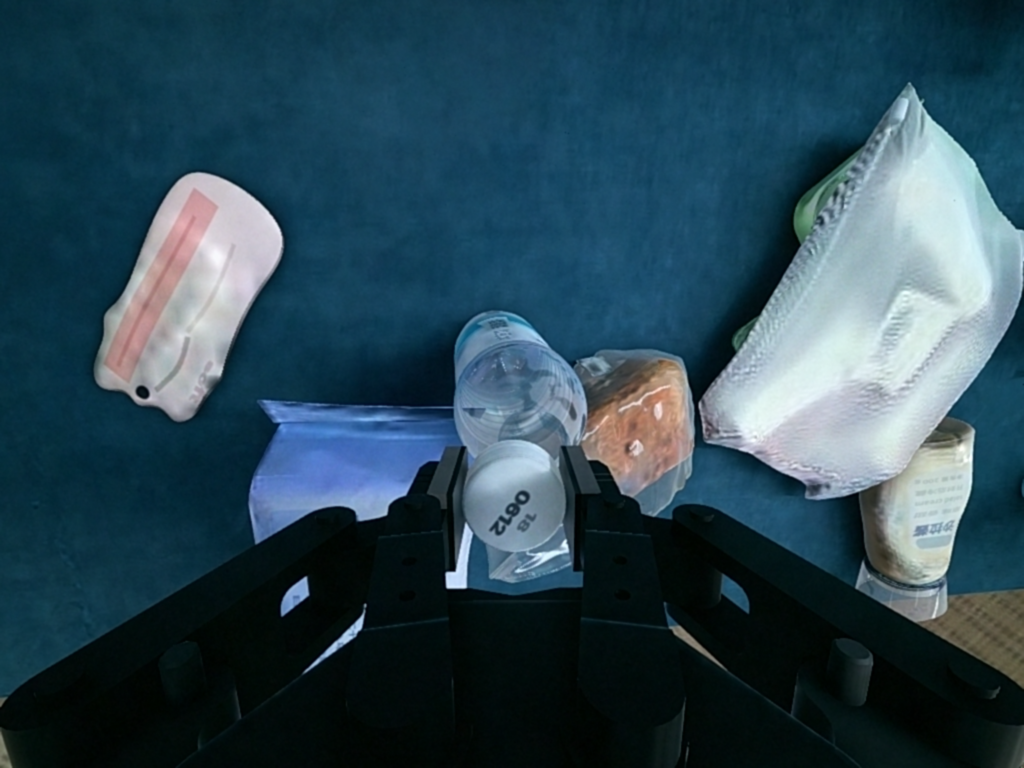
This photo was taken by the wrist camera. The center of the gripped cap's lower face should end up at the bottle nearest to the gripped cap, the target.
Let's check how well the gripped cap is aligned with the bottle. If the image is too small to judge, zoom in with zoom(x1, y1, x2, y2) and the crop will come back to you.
zoom(420, 360, 630, 570)
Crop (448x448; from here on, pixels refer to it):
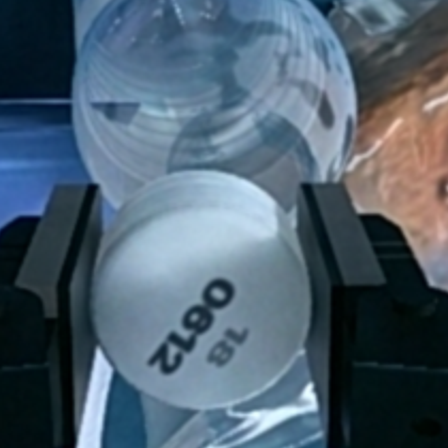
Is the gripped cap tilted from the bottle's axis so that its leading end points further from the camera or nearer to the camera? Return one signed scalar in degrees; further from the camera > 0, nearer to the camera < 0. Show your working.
If it were straight, the gripped cap would be seen about 30° from end-on
It's seen about 24° from end-on
Its rear end leans 30 - 24 = 6° nearer to the camera, so its leading end points further from the camera
=> 6
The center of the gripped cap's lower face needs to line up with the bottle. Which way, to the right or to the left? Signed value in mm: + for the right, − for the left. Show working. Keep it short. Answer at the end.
Leading end at [199, 263], bottle at [254, 209]
Gap along the axis ≈ 12.0 mm
Pushed straight on, it lands at [190, 226]
Its miss has a component of 67.1 px to the left
Scale that way ≈ 6.16 px/mm
Offset = 67.1 / 6.16 = 10.9 mm
=> 10.9
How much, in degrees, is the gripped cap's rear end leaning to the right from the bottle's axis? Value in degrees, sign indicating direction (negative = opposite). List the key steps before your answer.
Leading end at [199, 263]
10 mm back along its center line: [200, 292]
If it were straight, that would be at [208, 298]
The difference has a component of 6.4 px to the left
At about 7.07 px/mm, that's 6.4 / 7.07 = 0.9 mm
Its rear end leans asin(0.9 / 10) = 5° that way, so its leading end points to the right
=> -5
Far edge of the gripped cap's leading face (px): [228, 351]
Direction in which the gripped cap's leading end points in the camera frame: [0.00, -0.22, 0.98]
